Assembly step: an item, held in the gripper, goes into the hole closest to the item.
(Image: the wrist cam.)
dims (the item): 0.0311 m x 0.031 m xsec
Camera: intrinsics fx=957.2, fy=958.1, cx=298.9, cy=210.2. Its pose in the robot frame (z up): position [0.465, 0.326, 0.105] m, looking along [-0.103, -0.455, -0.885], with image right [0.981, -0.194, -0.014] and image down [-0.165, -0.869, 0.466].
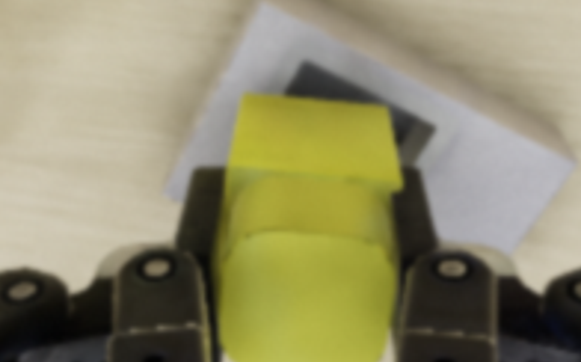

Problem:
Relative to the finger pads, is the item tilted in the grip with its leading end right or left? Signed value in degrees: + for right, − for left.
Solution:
0
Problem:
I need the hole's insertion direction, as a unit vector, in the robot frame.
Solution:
[0.00, 0.00, -1.00]
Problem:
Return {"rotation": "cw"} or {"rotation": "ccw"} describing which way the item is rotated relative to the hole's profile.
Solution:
{"rotation": "ccw"}
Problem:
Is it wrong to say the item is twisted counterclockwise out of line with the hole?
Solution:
No
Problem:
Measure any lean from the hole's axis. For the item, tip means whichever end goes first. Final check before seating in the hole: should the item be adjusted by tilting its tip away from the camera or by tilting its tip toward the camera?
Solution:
It should be adjusted by tilting its tip 2° toward the camera.
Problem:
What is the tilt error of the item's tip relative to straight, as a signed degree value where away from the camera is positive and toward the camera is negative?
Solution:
+2°
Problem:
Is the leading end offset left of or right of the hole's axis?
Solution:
left
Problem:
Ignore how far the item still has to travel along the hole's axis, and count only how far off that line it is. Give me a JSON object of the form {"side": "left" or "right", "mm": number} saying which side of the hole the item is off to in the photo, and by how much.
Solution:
{"side": "left", "mm": 6}
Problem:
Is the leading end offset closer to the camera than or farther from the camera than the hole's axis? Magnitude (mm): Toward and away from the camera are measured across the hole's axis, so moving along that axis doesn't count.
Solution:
2 mm farther
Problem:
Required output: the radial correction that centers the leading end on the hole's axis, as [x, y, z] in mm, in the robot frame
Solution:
[6.0, 0.9, 0.0]
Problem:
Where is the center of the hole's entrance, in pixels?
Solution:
[334, 155]
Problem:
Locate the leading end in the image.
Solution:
[308, 166]
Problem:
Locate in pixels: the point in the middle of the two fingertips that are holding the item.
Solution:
[308, 209]
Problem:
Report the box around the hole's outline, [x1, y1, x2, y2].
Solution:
[234, 58, 438, 243]
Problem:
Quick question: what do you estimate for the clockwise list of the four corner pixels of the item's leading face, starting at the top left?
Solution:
[241, 92], [389, 106], [370, 236], [232, 223]
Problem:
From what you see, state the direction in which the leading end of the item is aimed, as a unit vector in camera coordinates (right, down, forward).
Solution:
[0.01, -0.44, 0.90]
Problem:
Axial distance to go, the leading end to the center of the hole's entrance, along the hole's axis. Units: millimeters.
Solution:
1 mm
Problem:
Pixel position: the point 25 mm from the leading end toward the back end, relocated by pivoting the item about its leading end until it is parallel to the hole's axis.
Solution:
[307, 221]
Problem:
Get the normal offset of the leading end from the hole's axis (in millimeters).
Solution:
6
